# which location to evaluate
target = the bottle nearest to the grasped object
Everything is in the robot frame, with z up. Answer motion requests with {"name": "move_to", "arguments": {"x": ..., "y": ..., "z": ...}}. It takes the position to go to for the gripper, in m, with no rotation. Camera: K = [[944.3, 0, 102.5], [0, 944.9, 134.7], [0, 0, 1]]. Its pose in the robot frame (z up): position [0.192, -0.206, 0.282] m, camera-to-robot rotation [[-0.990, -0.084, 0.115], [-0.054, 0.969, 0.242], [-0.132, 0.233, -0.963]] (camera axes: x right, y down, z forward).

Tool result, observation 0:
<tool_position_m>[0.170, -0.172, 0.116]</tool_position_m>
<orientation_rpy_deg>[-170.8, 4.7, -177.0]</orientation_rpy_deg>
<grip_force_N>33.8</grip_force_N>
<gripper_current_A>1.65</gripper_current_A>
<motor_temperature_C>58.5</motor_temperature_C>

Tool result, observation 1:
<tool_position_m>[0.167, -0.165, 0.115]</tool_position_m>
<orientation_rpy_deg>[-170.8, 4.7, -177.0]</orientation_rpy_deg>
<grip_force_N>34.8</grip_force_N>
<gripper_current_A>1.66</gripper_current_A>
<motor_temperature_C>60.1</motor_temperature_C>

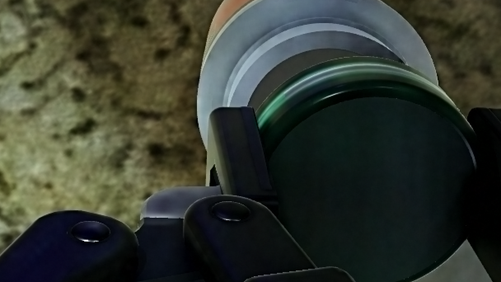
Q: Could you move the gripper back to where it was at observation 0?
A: {"name": "move_to", "arguments": {"x": 0.170, "y": -0.172, "z": 0.116}}
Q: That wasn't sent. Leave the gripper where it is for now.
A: {"name": "move_to", "arguments": {"x": 0.167, "y": -0.165, "z": 0.115}}
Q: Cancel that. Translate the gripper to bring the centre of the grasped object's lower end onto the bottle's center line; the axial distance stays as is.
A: {"name": "move_to", "arguments": {"x": 0.171, "y": -0.168, "z": 0.115}}
